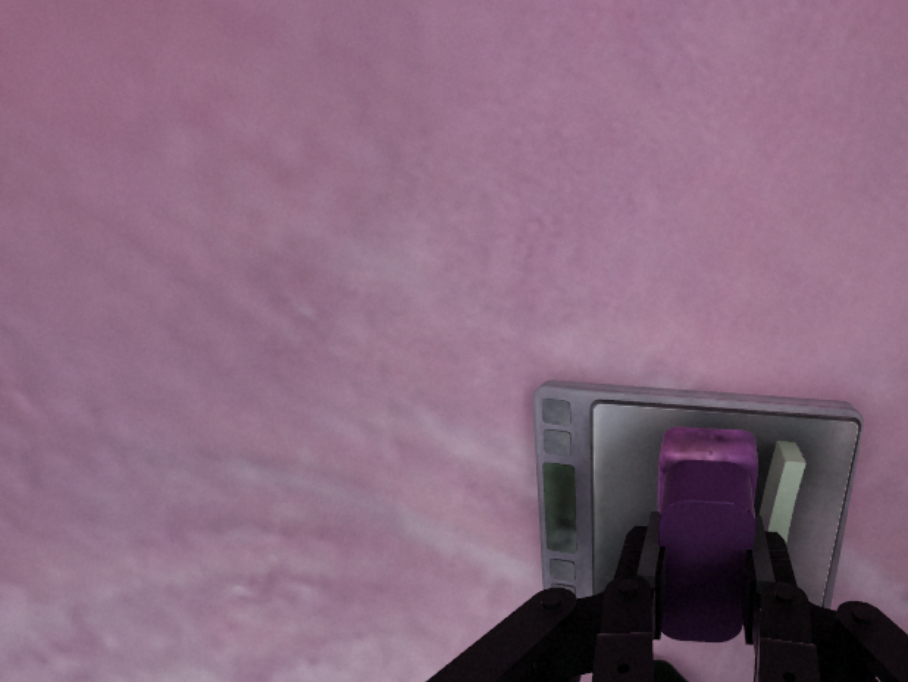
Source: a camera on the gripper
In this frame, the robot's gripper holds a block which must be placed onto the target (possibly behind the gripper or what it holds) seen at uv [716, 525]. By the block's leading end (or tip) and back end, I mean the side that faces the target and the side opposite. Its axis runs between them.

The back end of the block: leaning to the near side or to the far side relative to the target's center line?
Far side
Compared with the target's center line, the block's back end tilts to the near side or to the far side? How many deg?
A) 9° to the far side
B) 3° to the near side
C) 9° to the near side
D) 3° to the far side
A
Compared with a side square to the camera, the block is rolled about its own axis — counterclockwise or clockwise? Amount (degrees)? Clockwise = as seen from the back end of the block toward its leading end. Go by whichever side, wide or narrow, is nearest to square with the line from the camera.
Clockwise, 3°
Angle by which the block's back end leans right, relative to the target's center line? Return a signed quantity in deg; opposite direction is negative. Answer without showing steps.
-2
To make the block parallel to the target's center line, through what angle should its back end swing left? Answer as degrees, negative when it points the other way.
-2
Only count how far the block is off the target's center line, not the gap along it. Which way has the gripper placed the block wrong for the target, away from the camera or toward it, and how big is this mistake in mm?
Toward the camera, 16.6 mm.
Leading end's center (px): (705, 498)
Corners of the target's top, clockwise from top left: (589, 400), (864, 416), (824, 630), (590, 617)
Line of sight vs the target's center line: 32°
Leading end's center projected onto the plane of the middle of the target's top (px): (704, 488)
